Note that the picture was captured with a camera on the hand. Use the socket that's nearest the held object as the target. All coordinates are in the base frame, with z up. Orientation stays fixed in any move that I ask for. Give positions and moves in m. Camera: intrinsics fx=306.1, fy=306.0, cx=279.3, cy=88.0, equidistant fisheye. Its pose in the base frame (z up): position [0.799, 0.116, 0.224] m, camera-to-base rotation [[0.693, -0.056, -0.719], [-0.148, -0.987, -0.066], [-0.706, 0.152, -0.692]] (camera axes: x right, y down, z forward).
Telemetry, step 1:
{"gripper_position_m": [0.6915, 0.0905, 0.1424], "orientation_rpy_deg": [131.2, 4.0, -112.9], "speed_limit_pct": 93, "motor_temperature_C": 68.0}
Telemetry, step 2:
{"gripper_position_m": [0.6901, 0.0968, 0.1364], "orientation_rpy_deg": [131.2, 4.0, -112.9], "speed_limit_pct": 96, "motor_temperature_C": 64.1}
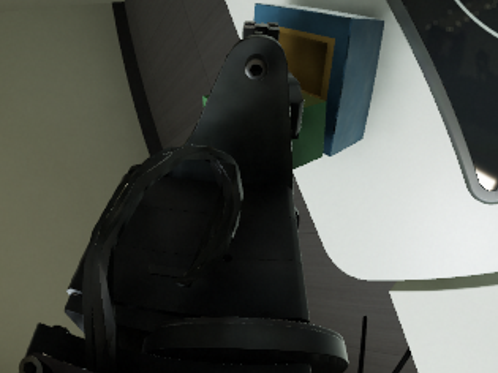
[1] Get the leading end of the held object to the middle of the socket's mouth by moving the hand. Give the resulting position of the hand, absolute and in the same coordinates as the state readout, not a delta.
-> [0.6848, 0.1213, 0.1294]
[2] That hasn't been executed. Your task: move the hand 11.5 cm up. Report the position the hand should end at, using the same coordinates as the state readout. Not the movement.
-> [0.6901, 0.0968, 0.2514]
